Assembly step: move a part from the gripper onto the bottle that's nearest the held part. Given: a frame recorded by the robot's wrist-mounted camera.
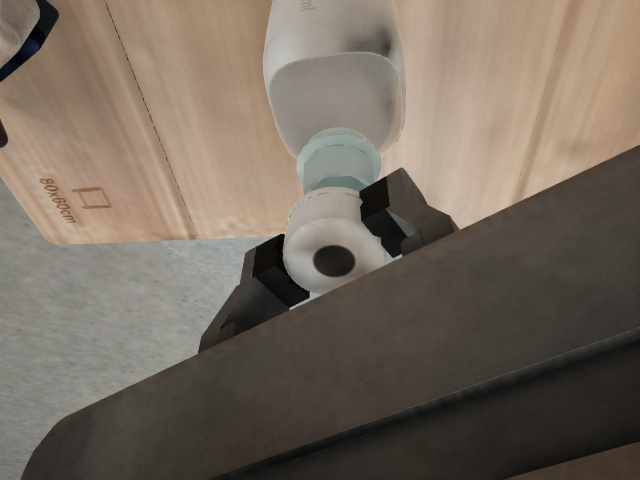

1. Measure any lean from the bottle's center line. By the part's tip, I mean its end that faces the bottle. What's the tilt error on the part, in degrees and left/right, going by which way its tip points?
2° right
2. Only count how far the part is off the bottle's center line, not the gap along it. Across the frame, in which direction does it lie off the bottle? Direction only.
left
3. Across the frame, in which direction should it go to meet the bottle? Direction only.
right
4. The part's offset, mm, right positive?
-1.7 mm
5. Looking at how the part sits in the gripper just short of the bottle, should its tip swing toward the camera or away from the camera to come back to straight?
Its tip should swing 12° toward the camera.
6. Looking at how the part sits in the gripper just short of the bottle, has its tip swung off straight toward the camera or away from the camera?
Its tip has swung 12° away from the camera.
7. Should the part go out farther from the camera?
Yes
